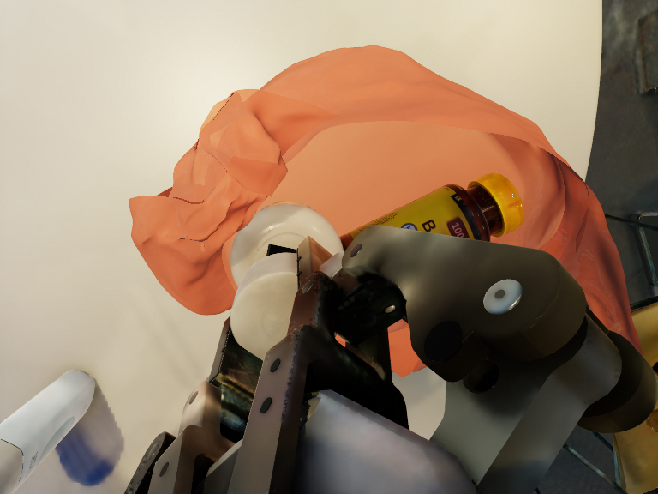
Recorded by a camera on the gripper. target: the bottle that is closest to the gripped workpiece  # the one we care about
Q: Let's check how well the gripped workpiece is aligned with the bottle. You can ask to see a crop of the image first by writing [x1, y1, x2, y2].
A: [190, 180, 370, 360]
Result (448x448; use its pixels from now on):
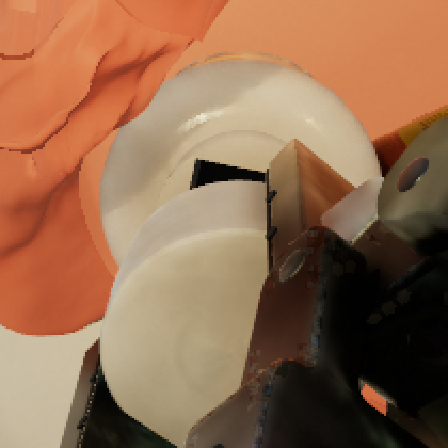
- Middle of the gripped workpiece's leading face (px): [240, 288]
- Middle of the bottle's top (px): [243, 229]
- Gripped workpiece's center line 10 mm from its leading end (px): [239, 321]
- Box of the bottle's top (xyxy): [152, 140, 332, 315]
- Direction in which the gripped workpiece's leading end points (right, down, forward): [-0.09, -0.38, 0.92]
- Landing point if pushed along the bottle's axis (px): [241, 269]

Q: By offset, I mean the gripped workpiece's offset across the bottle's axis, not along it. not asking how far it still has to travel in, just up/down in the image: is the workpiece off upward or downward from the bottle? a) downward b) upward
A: a

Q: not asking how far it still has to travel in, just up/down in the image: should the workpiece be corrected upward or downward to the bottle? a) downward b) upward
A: b

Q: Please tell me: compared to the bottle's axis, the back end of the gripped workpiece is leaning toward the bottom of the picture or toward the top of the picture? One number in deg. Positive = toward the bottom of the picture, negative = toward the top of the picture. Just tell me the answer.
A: +13

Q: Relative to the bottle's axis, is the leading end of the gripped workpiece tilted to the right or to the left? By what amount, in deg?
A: 0°

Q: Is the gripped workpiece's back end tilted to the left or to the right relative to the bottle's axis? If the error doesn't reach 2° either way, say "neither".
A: neither

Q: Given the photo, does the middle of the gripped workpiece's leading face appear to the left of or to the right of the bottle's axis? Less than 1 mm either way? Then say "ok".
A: ok
